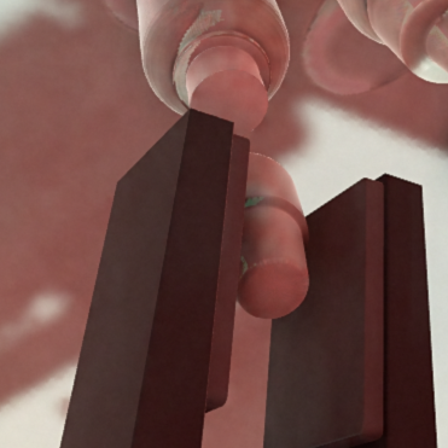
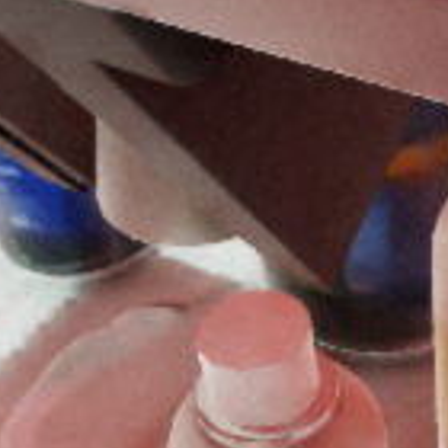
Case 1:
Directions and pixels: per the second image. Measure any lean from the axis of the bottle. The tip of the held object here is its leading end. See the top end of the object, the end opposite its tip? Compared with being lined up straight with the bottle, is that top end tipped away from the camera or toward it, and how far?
Away from the camera, 3 degrees.
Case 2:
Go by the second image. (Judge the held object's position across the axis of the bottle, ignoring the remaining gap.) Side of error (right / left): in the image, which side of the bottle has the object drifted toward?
Left
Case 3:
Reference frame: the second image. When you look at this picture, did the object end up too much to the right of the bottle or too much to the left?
left
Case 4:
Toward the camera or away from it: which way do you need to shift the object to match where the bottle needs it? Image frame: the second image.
Away
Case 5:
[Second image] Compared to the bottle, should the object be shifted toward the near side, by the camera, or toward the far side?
Toward the far side, 4.5 mm.
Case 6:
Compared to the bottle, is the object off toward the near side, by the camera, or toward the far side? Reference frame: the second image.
Toward the near side, 4.5 mm.
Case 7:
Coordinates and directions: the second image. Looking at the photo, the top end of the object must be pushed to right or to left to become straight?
left
